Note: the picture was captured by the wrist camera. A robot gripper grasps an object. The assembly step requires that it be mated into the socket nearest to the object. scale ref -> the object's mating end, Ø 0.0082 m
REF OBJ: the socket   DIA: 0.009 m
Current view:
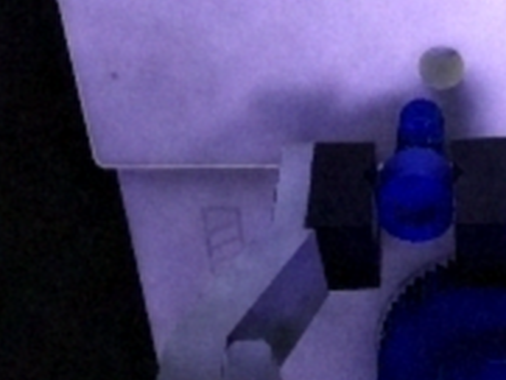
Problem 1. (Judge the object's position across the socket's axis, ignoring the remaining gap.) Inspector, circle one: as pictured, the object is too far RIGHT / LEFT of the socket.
Left
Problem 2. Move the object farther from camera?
No
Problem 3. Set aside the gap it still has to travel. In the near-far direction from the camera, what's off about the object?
It's too far from the camera.
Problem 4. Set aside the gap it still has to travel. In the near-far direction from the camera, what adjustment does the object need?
Move it nearer the camera.
